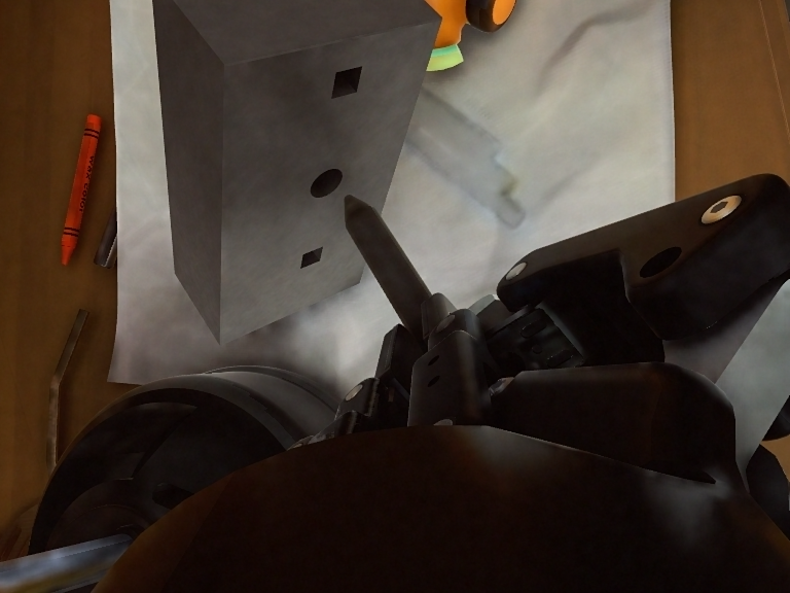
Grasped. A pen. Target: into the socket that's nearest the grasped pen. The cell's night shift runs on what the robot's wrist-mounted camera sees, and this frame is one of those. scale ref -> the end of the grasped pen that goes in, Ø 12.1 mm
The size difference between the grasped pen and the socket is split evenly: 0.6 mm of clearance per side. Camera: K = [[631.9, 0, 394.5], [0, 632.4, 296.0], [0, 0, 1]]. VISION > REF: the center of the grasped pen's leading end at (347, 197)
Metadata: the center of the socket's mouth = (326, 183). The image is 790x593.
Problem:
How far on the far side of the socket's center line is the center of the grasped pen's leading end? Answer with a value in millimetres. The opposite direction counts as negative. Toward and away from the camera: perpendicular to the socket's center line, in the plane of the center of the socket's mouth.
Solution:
2.0
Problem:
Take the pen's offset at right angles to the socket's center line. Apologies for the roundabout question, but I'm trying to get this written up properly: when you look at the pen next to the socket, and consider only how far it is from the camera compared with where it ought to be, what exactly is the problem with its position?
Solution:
It's too far from the camera
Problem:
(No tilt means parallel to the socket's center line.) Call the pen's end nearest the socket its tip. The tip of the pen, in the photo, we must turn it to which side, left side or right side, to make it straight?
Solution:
left
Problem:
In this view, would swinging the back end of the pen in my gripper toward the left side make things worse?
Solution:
Yes
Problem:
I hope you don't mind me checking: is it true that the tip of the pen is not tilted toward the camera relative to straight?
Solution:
Yes
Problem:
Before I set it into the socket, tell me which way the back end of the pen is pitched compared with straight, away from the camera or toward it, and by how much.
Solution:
Toward the camera by 13°
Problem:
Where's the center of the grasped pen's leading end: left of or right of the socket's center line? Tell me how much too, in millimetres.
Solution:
2.7 mm right
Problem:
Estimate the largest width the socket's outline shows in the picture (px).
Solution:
38
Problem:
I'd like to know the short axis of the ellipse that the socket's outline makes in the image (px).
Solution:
21
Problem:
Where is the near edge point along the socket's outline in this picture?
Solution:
(319, 175)
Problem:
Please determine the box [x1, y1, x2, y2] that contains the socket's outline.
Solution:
[310, 168, 342, 197]
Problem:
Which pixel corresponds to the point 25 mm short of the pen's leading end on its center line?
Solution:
(377, 245)
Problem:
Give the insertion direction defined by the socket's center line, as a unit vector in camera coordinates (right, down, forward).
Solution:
[-0.58, -0.73, 0.36]
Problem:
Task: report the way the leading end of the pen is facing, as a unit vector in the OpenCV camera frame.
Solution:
[-0.43, -0.71, 0.56]
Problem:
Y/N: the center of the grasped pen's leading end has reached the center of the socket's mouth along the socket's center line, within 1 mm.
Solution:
no
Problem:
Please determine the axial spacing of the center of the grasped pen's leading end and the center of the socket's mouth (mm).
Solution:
8.5
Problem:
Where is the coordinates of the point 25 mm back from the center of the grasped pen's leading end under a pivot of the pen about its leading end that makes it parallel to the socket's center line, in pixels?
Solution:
(388, 248)
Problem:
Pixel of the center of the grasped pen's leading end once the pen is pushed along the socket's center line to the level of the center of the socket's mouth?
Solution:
(334, 181)
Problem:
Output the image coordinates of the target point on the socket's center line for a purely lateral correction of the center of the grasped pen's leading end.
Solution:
(339, 200)
